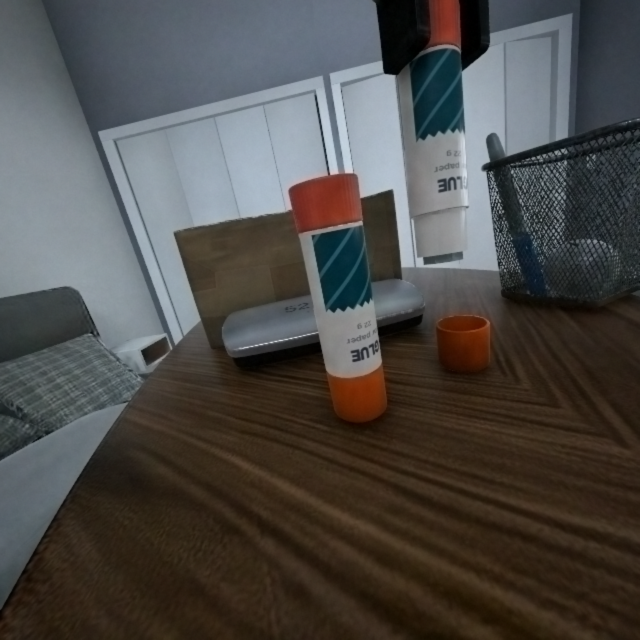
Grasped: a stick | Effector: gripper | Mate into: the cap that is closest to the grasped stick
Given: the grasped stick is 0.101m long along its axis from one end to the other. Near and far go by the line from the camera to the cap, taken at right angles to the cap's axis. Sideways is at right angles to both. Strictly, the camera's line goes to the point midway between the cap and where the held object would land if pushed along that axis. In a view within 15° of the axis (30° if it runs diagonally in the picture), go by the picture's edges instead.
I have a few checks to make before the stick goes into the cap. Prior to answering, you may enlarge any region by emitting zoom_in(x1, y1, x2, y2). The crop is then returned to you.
zoom_in(240, 0, 620, 380)
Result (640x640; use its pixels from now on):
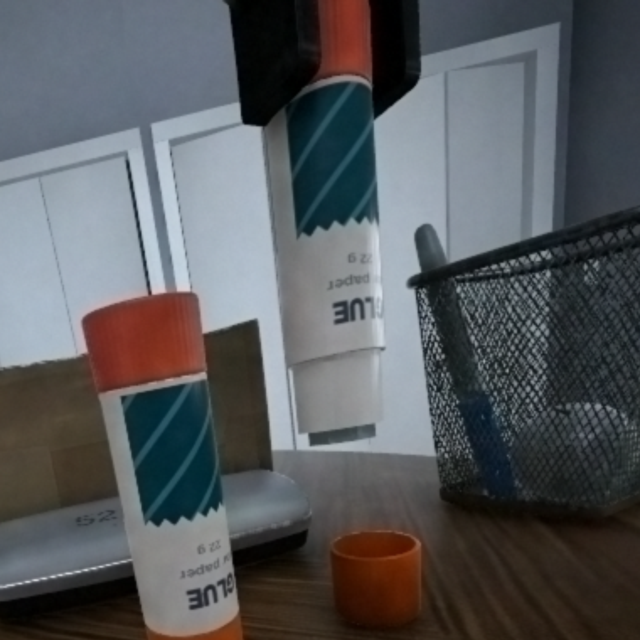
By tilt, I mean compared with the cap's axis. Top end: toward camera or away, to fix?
toward
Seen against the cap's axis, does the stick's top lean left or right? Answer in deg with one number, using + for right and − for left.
-1
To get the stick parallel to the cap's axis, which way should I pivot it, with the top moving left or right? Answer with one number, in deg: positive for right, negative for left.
1
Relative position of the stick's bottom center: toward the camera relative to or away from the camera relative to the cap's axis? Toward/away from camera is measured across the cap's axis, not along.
Toward
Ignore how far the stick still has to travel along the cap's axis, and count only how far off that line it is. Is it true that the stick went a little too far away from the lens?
No
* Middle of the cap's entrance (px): (373, 544)
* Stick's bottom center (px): (341, 440)
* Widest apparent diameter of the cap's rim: 83 px
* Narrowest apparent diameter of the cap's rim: 26 px
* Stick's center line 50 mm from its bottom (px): (326, 257)
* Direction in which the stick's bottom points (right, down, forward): [0.16, 0.97, 0.19]
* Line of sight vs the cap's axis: 69°
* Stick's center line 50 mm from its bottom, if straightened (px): (329, 252)
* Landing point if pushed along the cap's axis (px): (347, 553)
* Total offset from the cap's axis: 10.4 mm
